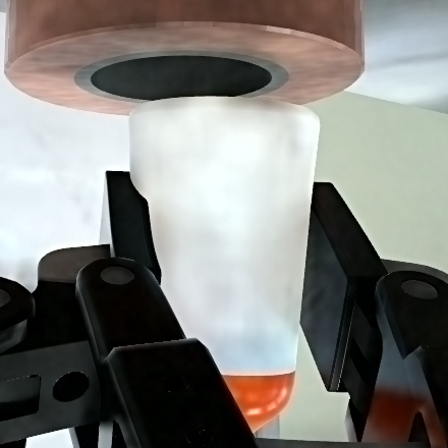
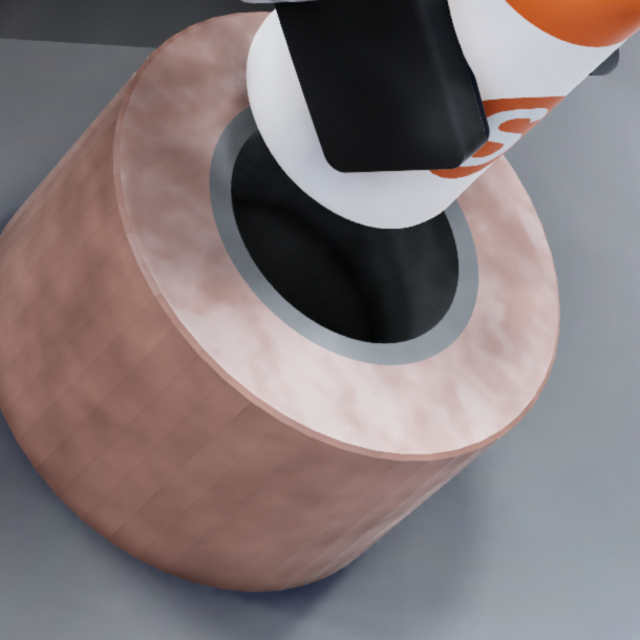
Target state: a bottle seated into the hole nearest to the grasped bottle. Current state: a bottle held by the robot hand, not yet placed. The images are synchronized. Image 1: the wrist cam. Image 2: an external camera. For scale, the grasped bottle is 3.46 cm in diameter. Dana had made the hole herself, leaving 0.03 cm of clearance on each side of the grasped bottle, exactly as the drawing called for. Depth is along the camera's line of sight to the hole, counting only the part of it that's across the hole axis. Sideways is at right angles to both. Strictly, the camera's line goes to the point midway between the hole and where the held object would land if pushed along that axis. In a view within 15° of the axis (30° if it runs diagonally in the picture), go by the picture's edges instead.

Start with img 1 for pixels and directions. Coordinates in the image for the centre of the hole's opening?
[180, 80]

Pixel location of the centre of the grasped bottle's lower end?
[222, 110]

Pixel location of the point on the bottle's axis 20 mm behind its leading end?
[218, 218]

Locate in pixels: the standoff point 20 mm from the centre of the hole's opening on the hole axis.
[179, 181]

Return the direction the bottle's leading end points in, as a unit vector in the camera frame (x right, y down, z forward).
[0.05, -1.00, 0.06]

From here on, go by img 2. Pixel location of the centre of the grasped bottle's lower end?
[351, 117]

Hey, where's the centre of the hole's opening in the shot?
[346, 227]

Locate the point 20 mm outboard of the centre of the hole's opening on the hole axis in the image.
[426, 148]

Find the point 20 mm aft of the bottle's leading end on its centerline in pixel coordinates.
[436, 44]

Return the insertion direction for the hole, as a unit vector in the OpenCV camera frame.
[-0.51, 0.47, 0.72]

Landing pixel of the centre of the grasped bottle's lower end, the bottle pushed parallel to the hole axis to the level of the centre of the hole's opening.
[320, 149]

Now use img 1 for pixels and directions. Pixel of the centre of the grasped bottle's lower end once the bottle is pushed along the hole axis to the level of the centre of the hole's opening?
[222, 67]

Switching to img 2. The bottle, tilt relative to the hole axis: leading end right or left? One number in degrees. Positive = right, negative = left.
-4

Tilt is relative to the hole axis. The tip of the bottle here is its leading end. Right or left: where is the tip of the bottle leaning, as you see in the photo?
left

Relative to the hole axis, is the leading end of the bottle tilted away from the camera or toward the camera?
Away

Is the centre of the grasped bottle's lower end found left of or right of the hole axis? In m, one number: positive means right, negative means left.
-0.0099

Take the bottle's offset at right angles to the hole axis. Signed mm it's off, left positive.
9.9 mm

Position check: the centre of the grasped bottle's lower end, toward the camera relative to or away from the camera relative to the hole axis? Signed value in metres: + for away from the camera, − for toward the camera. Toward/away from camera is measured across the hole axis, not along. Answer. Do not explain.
0.0071

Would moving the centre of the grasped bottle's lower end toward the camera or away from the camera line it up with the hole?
Toward

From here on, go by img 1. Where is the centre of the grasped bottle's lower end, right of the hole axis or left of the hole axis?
Right

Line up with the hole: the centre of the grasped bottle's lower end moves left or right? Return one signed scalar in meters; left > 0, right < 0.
0.0081
